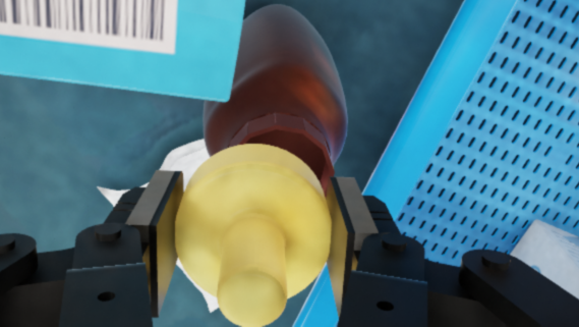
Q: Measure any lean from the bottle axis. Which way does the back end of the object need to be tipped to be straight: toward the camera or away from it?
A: The back end needs to be tipped away from the camera.
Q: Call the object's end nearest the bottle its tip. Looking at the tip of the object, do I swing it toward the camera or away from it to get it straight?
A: Toward
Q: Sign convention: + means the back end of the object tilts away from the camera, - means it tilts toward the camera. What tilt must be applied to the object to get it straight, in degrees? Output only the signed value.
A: +7
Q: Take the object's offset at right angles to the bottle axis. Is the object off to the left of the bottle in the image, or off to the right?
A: It's off to the left.
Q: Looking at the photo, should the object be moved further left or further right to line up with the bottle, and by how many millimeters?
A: Further right, 8 mm
